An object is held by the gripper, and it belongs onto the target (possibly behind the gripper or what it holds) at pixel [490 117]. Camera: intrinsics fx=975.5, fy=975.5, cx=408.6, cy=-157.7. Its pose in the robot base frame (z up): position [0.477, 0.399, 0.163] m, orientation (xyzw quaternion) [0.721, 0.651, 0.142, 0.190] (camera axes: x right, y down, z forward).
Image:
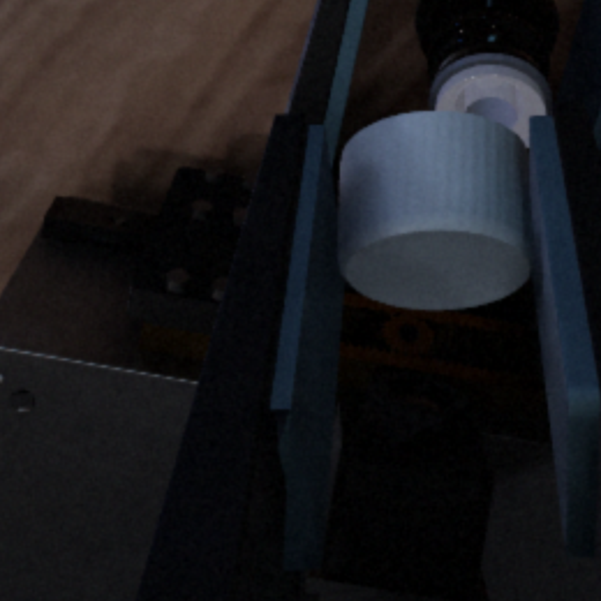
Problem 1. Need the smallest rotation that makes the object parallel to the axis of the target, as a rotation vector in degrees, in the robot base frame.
[1, -16, 0]

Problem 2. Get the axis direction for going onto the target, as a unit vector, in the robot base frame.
[0.00, 0.00, -1.00]

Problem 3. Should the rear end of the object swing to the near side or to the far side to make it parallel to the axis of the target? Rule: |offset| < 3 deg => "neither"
Near side

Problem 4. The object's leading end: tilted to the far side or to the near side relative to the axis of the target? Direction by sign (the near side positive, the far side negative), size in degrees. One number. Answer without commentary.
16

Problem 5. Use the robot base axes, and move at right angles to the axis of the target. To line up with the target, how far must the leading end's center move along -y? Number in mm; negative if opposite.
-8

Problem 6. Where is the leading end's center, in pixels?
(434, 161)

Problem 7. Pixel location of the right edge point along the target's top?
(547, 118)

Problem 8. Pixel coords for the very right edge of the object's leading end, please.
(529, 159)

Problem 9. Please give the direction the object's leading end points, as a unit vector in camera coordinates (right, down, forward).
[0.00, -0.68, 0.73]

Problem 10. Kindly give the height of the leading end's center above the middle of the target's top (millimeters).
9 mm

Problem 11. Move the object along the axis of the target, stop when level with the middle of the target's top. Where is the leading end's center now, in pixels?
(436, 116)

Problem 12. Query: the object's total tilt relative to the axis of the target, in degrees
16 deg
